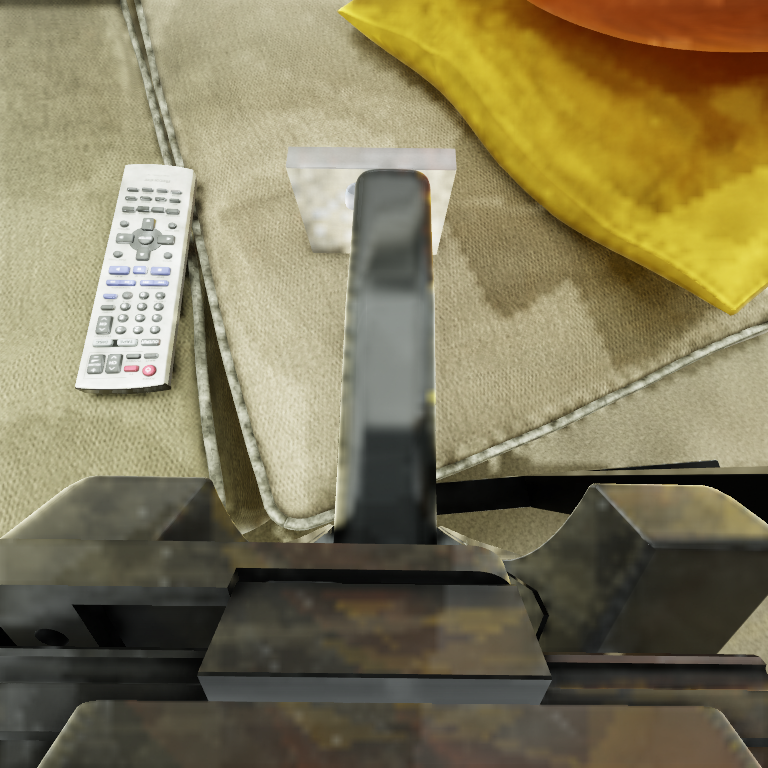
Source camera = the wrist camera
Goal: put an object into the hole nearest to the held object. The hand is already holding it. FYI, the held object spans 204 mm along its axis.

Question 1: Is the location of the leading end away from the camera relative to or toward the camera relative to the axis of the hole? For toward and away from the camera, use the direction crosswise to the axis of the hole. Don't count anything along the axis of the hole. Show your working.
Leading end at (393, 179), hole at (380, 198)
Gap along the axis ≈ 2.6 mm
Pushed straight in, it lands at (393, 175)
Its miss has a component of 22.9 px toward the camera
Scale that way ≈ 1.52 px/mm
Offset = 22.9 / 1.52 = 15.1 mm
Answer: Toward

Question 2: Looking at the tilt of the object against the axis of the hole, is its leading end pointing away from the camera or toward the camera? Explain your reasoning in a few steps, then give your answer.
If it were straight, the object would be seen about 40° from end-on
It's seen about 48° from end-on
Its rear end leans 48 - 40 = 8° away from the camera, so its leading end points toward the camera
Answer: Toward
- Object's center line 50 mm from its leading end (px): (391, 260)
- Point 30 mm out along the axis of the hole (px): (379, 238)
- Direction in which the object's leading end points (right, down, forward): [0.02, -0.99, 0.15]
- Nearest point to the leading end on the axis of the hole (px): (380, 201)
